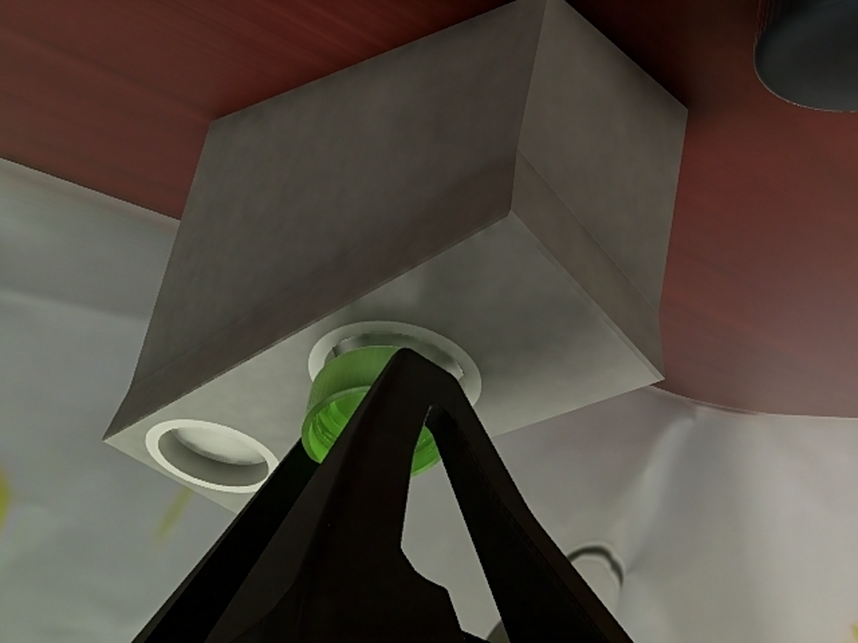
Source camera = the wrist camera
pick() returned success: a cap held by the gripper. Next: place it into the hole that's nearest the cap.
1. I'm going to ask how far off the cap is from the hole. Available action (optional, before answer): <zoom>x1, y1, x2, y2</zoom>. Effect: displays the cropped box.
<zoom>250, 200, 580, 530</zoom>
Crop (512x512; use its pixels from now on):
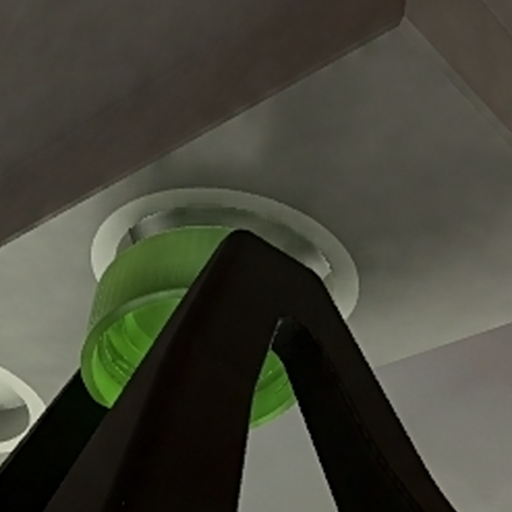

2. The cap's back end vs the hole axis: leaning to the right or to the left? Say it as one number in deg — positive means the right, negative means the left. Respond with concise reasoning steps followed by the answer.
Leading end at (202, 298)
10 mm back along its center line: (199, 353)
If it were straight, that would be at (188, 358)
The difference has a component of 10.1 px to the right
At about 7.48 px/mm, that's 10.1 / 7.48 = 1.4 mm
Its back end leans asin(1.4 / 10) = 8° that way, so its leading end points to the left
=> +8

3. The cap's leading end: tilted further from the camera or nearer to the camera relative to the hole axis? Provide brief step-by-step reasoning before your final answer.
Leading end at (202, 298)
10 mm back along its center line: (199, 353)
If it were straight, that would be at (188, 358)
The difference has a component of 6.1 px nearer to the camera
At about 3.98 px/mm, that's 6.1 / 3.98 = 1.5 mm
Its back end leans asin(1.5 / 10) = 9° that way, so its leading end points further from the camera
=> further

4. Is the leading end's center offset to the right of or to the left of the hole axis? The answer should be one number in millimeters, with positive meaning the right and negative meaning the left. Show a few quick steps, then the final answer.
Leading end at (202, 298), hole at (223, 278)
Gap along the axis ≈ 4.0 mm
Pushed straight in, it lands at (208, 275)
Its miss has a component of 15.4 px to the left
Scale that way ≈ 7.0 px/mm
Offset = 15.4 / 7.0 = 2.2 mm
=> -2.2

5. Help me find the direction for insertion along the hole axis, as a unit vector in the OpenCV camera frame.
[0.14, -0.74, 0.66]
